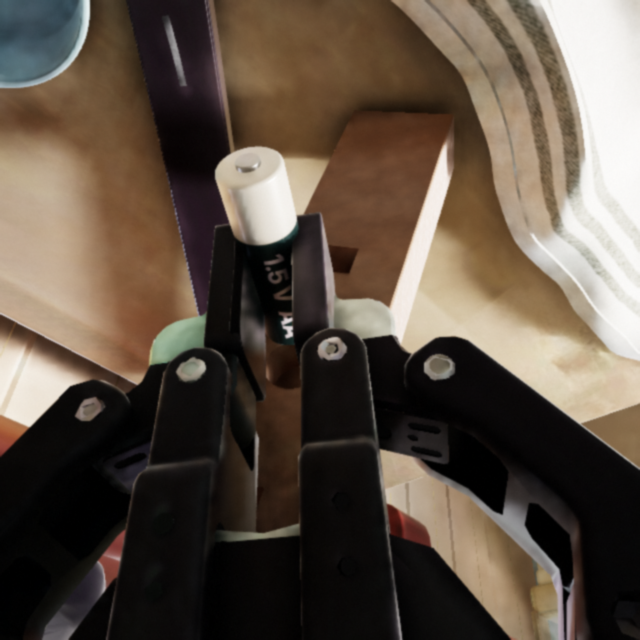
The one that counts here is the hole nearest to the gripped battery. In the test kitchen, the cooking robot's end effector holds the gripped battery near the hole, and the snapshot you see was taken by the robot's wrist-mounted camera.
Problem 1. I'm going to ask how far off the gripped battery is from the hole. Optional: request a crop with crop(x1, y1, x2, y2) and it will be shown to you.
crop(170, 160, 470, 460)
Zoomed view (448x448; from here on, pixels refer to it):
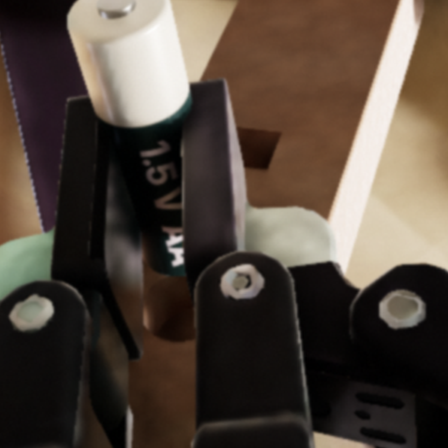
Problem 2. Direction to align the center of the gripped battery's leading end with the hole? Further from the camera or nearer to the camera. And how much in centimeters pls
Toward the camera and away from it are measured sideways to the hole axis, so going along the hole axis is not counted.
0.22 cm nearer
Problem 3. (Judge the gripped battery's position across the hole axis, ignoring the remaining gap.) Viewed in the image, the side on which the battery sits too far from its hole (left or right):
Right
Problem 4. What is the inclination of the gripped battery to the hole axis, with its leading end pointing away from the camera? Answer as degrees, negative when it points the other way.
-2
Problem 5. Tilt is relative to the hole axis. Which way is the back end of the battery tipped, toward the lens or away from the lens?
Away from the lens
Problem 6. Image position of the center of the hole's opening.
(183, 305)
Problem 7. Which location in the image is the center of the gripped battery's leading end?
(183, 249)
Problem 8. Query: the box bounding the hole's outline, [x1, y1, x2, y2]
[140, 271, 226, 341]
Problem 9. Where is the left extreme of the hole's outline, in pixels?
(141, 318)
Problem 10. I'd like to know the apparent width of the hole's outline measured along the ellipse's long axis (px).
87
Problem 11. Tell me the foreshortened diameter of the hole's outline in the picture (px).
68
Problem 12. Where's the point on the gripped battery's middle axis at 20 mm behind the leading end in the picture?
(160, 164)
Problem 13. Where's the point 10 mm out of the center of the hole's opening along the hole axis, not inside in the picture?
(172, 271)
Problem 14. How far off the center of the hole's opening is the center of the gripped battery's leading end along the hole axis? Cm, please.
1.23 cm
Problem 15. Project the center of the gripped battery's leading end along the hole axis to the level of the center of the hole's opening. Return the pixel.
(195, 291)
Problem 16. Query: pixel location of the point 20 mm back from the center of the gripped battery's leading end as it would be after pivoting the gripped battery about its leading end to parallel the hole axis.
(159, 168)
